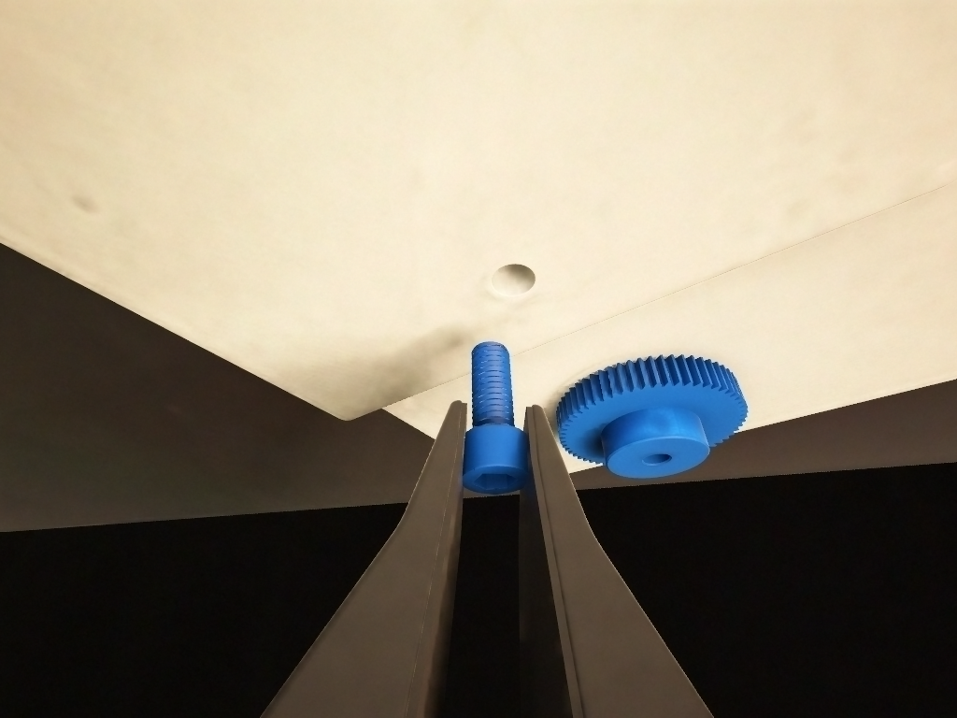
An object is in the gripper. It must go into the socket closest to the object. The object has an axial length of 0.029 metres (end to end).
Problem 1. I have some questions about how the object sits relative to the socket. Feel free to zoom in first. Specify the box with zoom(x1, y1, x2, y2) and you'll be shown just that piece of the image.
zoom(370, 190, 660, 480)
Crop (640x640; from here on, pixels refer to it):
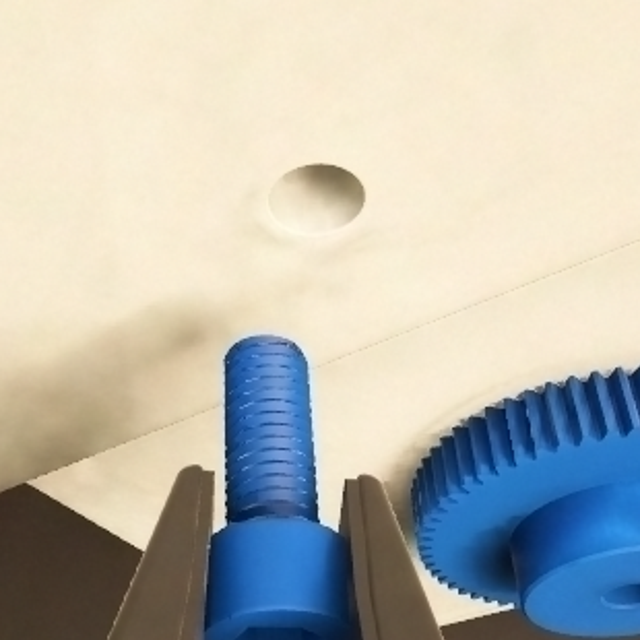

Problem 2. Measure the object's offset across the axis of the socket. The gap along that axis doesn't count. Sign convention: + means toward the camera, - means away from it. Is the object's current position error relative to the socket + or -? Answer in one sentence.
The error is -.

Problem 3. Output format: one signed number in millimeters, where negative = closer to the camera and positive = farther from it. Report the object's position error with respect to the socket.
10.2

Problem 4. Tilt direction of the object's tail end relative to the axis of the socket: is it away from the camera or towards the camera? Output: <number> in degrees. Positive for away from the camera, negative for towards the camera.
-1
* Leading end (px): (265, 361)
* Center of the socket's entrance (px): (316, 201)
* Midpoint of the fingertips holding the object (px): (283, 520)
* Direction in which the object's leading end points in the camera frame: [-0.02, -0.79, 0.61]
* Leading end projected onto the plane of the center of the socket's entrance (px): (263, 277)
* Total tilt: 1 degree
